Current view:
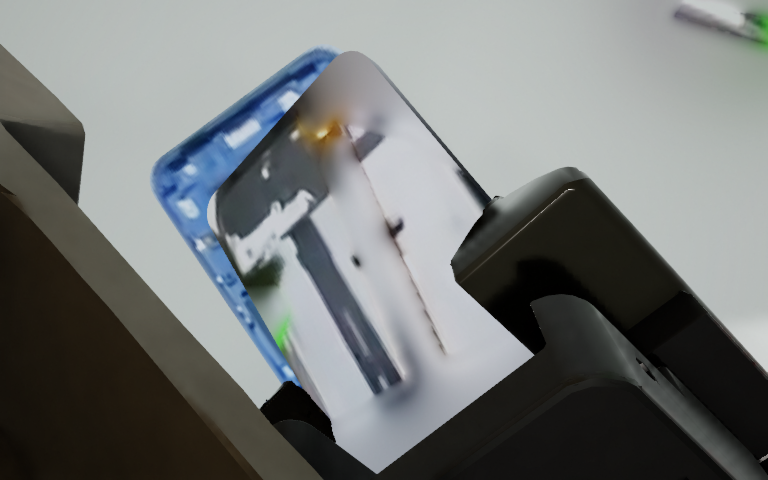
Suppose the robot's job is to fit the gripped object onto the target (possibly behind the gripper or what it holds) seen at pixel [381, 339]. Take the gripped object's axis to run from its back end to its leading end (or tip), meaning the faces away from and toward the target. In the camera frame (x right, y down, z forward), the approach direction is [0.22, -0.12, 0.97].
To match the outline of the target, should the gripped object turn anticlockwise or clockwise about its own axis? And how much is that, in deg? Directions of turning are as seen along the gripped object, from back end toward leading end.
8.6° clockwise
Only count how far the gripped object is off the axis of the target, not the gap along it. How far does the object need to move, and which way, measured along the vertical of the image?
10.0 mm toward the bottom
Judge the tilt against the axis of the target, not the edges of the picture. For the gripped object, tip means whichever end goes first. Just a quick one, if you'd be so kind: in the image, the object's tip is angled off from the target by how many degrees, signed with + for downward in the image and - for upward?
+9.9°
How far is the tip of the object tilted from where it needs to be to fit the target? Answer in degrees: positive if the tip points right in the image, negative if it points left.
+13.9°
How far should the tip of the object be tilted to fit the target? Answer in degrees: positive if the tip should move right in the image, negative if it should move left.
-13.9°
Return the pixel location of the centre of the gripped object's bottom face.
(418, 331)
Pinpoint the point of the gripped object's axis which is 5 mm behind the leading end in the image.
(410, 332)
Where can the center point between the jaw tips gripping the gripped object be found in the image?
(399, 314)
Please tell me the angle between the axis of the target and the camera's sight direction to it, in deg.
20.9
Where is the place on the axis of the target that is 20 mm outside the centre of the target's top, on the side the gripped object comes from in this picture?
(365, 359)
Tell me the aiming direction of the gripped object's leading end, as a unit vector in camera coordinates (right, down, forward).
[0.44, 0.06, 0.89]
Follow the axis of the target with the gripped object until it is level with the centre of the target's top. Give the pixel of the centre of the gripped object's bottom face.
(430, 310)
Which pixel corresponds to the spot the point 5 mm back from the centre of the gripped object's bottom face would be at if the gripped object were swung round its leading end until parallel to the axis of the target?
(414, 336)
